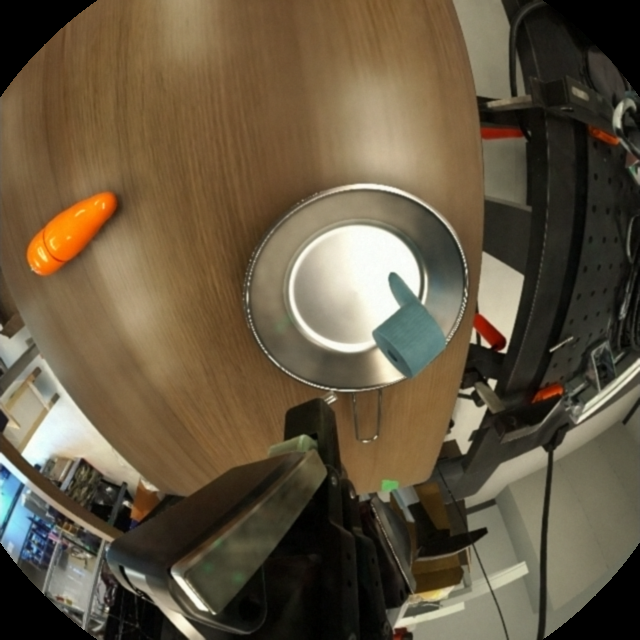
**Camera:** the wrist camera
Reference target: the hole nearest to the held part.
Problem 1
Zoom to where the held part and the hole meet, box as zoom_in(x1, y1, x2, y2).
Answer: zoom_in(320, 300, 430, 410)
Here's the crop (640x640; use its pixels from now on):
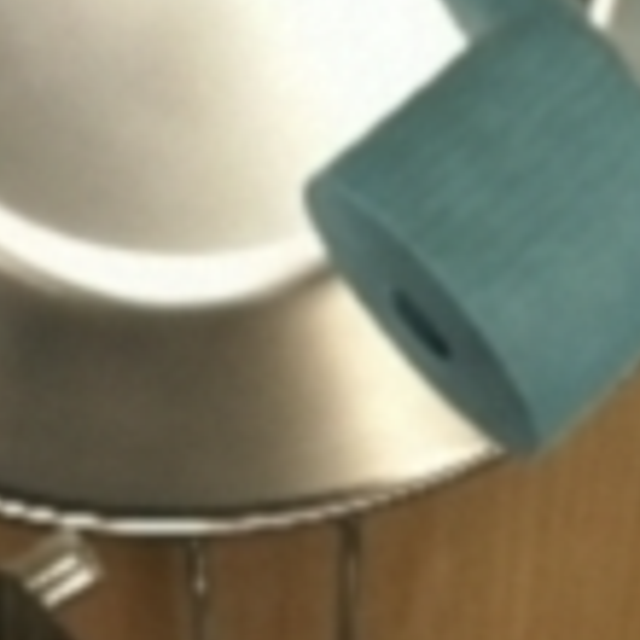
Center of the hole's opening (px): (417, 322)
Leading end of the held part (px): (85, 553)
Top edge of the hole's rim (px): (385, 284)
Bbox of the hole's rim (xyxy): [384, 284, 450, 360]
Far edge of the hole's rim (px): (409, 329)
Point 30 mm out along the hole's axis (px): (151, 542)
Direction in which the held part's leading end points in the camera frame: [0.83, -0.56, -0.06]
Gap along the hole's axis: 35 mm
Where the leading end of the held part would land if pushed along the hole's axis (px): (402, 293)
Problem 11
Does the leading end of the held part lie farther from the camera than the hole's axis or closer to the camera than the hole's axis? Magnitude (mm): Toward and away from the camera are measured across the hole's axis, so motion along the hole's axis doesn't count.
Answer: Can't tell exactly from this view: somewhere between 6 mm closer and 4 mm farther. A closer look or another angle would help.
